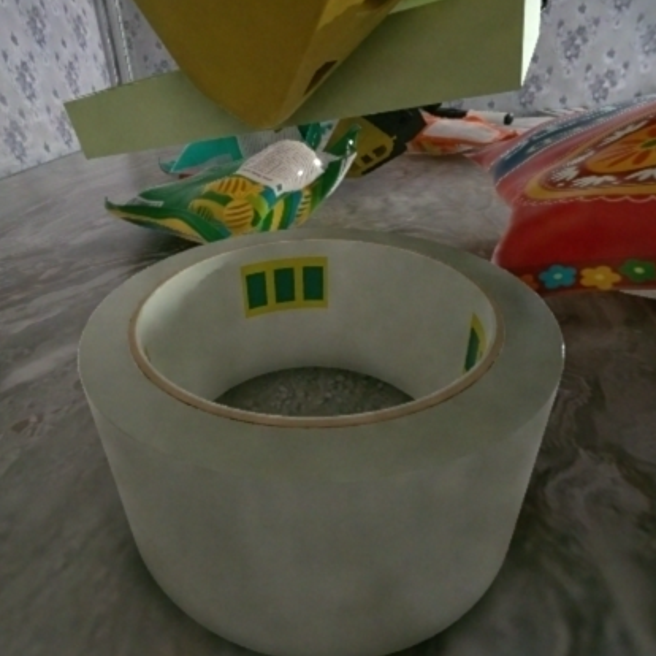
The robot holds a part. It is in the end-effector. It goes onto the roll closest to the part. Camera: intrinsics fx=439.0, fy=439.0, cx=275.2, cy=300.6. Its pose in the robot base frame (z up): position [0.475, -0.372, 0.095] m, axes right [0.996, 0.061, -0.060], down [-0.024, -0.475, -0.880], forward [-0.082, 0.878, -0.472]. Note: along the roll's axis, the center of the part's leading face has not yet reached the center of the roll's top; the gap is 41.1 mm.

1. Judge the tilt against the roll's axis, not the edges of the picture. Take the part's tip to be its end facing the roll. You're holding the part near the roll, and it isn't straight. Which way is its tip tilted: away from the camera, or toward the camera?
away
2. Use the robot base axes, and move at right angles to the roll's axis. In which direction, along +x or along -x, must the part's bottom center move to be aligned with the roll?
-x
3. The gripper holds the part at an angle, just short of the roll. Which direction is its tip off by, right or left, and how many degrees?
Right, 9 degrees
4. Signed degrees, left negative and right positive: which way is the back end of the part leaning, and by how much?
-9°
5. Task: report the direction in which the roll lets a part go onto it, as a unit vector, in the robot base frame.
[0.00, 0.00, -1.00]
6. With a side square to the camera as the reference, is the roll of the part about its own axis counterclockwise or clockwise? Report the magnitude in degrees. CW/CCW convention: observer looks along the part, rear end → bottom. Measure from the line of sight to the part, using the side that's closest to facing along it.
22° clockwise
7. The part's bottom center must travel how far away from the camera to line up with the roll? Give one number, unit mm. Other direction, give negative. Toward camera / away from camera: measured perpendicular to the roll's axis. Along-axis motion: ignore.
-17.8
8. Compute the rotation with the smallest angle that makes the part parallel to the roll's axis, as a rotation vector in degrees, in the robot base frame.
[-1, 9, 0]
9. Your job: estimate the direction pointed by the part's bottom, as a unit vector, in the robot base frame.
[0.16, 0.02, -0.99]
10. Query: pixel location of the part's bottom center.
(332, 92)
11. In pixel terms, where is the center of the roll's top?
(309, 298)
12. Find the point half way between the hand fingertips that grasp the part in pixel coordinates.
(334, 76)
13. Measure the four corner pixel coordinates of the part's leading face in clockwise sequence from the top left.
(85, 160), (267, 92), (538, 35), (521, 90)
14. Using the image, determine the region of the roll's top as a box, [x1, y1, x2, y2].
[76, 227, 565, 479]
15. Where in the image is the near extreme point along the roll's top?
(301, 483)
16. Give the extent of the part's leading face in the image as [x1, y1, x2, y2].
[85, 35, 538, 160]
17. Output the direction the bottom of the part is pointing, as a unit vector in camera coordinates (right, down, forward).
[0.22, 0.85, 0.47]
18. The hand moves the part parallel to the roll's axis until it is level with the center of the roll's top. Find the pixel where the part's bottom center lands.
(332, 266)
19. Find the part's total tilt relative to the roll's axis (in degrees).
9
